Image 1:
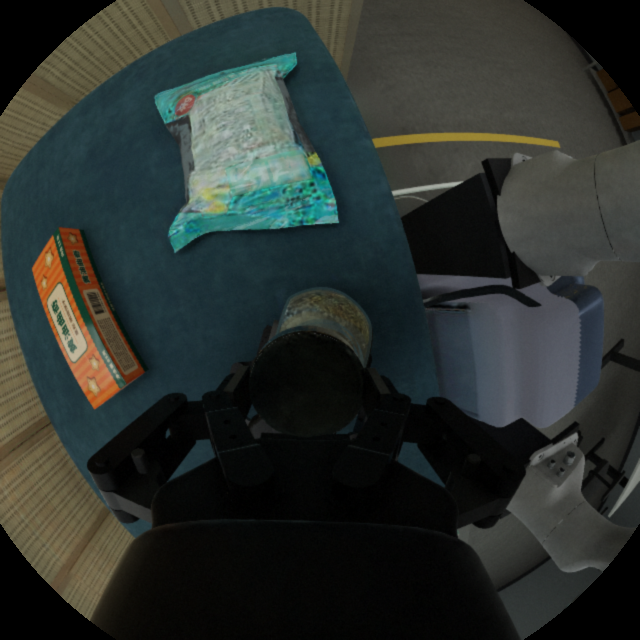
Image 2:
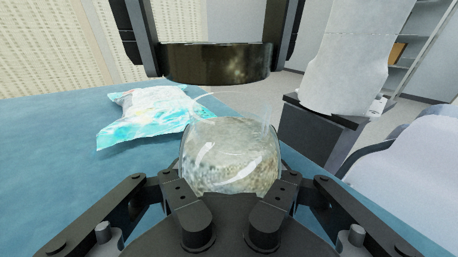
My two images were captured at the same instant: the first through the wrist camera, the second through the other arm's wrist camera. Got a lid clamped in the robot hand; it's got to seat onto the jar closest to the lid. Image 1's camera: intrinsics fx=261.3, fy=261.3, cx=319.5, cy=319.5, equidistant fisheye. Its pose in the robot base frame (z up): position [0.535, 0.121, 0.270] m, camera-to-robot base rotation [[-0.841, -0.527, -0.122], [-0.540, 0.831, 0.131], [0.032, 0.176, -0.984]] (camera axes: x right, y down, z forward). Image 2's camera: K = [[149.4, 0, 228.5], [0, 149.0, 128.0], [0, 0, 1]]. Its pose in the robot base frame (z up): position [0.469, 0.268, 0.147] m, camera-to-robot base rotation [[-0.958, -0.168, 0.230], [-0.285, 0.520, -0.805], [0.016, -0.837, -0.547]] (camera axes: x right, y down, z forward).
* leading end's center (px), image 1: (307, 378)
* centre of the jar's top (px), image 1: (320, 366)
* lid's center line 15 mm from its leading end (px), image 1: (307, 388)
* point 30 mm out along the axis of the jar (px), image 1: (322, 384)
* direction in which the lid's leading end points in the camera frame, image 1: [-0.03, -0.14, 0.99]
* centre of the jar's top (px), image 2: (229, 104)
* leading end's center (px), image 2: (217, 72)
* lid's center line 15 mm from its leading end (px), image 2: (216, 46)
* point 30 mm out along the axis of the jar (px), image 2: (230, 60)
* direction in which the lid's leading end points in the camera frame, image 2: [0.00, 0.86, 0.51]
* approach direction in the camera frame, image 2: [-0.02, 0.84, 0.55]
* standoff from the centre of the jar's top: 23 mm
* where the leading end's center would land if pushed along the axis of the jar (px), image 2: (218, 105)
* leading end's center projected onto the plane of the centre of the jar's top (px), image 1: (308, 365)

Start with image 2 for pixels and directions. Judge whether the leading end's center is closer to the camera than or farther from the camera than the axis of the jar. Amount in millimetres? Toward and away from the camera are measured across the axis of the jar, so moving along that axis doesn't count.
closer, 1 mm

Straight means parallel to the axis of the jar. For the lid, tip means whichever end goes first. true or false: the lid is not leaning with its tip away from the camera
true

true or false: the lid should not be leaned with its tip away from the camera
false

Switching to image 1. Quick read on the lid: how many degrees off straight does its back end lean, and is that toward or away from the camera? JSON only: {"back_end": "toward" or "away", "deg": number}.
{"back_end": "toward", "deg": 2}
